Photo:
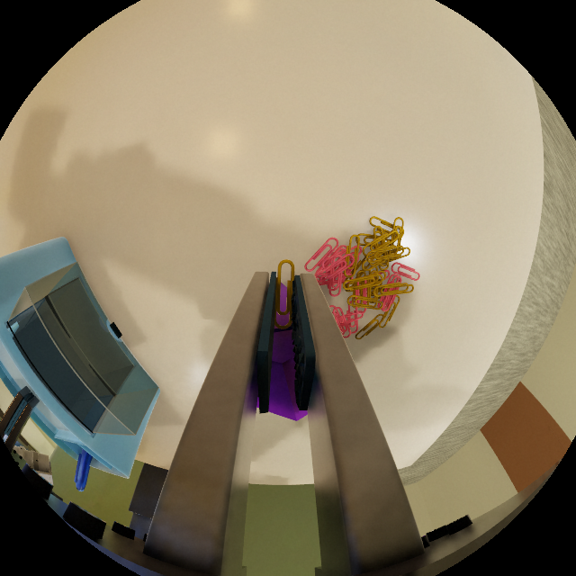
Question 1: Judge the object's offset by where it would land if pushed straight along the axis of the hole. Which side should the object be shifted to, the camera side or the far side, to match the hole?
The far side, 2 mm.
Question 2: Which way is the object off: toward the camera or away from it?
Toward the camera, 2 mm.
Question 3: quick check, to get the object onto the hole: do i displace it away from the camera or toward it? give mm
away from the camera, 2 mm
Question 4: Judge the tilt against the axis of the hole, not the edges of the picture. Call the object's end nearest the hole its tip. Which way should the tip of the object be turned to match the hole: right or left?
Right
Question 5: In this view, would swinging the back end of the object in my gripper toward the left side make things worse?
No
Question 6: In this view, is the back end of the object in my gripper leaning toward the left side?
No
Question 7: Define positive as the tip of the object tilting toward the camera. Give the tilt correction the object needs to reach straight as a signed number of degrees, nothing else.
-19
